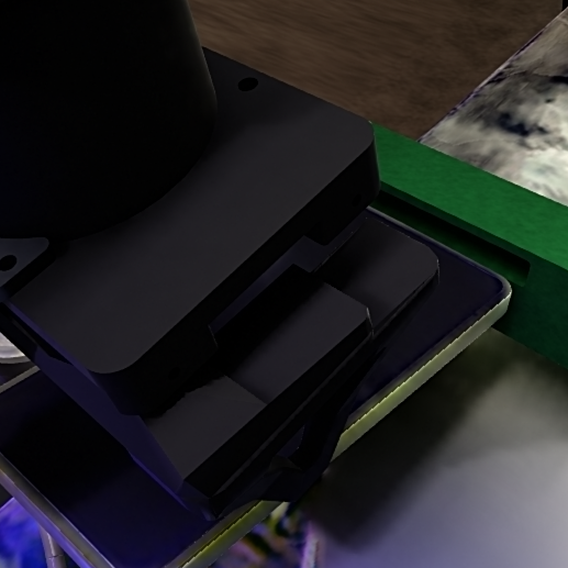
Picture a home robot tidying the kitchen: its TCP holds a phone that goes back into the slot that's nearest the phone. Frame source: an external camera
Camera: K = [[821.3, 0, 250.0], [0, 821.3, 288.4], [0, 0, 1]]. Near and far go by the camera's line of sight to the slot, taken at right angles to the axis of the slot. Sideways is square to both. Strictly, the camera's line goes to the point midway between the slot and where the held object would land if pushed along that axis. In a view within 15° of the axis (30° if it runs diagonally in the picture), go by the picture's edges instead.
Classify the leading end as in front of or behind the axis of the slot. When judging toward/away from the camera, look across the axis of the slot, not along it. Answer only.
behind

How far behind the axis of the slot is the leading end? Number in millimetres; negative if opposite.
+5

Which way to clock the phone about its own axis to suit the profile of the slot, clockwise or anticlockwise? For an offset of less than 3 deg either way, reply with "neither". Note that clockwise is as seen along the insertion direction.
neither

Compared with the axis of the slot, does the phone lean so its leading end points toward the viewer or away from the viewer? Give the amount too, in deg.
toward, 2 deg

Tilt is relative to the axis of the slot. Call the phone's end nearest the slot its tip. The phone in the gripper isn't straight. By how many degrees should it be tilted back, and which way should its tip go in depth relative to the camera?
2°, tip away from the camera
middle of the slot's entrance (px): (427, 225)
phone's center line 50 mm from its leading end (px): (329, 307)
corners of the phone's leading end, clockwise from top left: (348, 192), (511, 277), (505, 299), (346, 213)
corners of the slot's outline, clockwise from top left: (343, 171), (531, 262), (524, 287), (341, 194)
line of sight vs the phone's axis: 46 deg
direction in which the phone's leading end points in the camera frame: [0.71, -0.44, 0.54]
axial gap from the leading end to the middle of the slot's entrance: 2 mm
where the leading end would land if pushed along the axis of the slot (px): (425, 241)
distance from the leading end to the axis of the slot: 6 mm
